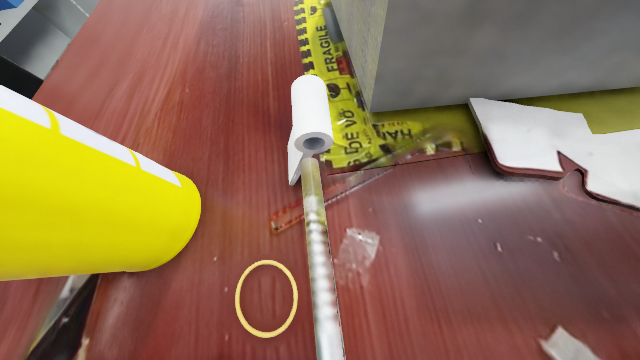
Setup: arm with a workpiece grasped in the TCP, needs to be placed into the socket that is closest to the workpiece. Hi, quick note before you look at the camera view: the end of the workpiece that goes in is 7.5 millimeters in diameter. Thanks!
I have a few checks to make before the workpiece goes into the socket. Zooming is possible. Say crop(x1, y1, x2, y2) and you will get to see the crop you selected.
crop(240, 100, 370, 230)
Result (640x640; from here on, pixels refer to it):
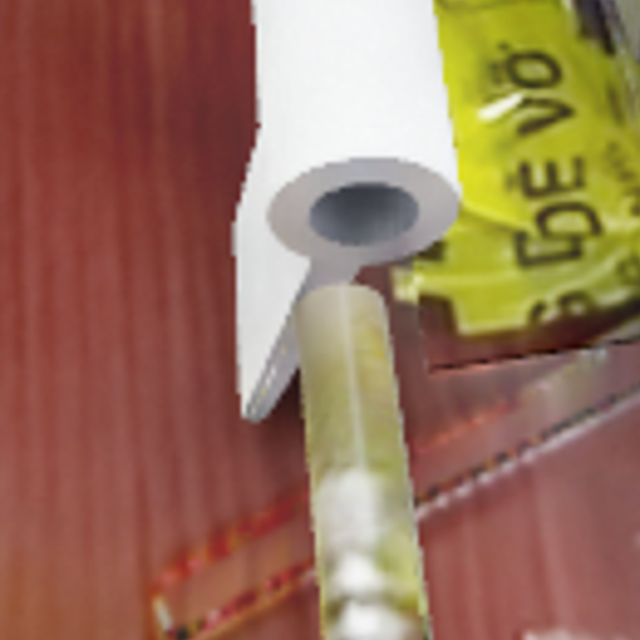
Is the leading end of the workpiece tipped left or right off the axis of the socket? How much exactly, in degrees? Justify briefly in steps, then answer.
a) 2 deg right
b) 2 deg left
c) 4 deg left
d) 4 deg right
Leading end at (340, 309)
20 mm back along its center line: (368, 539)
If it were straight, that would be at (360, 549)
The difference has a component of 9.1 px right
At about 13.7 px/mm, that's 9.1 / 13.7 = 0.7 mm
Its back end leans asin(0.7 / 20) = 2° that way, so its leading end points left
Answer: b
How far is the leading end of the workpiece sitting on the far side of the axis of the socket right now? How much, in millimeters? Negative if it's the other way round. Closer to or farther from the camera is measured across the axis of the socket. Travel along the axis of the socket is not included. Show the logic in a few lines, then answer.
Leading end at (340, 309), socket at (363, 215)
Gap along the axis ≈ 9.1 mm
Pushed straight in, it lands at (332, 216)
Its miss has a component of 2.6 px toward the camera
Scale that way ≈ 6.48 px/mm
Offset = 2.6 / 6.48 = 0.4 mm
Answer: -0.4
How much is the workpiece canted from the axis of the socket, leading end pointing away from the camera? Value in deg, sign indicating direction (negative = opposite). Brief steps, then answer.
If it were straight, the workpiece would be seen about 62° from end-on
It's seen about 56° from end-on
Its back end leans 62 - 56 = 6° toward the camera, so its leading end points away from the camera
Answer: 6
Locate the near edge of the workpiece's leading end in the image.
(337, 283)
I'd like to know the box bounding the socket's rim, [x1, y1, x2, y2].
[307, 183, 419, 245]
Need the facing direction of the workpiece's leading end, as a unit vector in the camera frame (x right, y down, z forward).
[-0.13, -0.87, 0.47]
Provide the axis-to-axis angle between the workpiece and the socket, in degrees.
7 deg
